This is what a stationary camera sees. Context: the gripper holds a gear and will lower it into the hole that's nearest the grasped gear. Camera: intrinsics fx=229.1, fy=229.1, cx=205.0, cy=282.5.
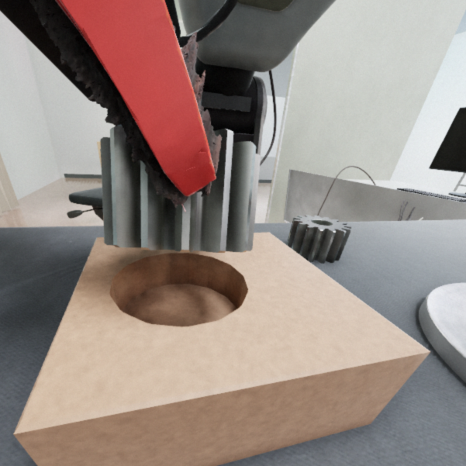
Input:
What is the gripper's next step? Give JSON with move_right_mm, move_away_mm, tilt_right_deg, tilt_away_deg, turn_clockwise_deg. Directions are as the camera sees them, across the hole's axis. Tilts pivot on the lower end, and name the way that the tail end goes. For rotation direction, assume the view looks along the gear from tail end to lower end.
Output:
{"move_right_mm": 0.0, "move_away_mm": 0.3, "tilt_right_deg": -2, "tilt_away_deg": -20, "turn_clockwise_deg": 0}
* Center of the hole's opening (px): [180, 280]
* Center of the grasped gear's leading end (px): [180, 246]
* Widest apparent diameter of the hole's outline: 138 px
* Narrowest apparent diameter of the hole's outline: 73 px
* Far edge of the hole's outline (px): [180, 252]
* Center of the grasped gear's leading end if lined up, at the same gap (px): [180, 246]
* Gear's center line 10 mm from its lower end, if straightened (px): [180, 213]
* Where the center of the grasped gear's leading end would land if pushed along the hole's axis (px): [180, 281]
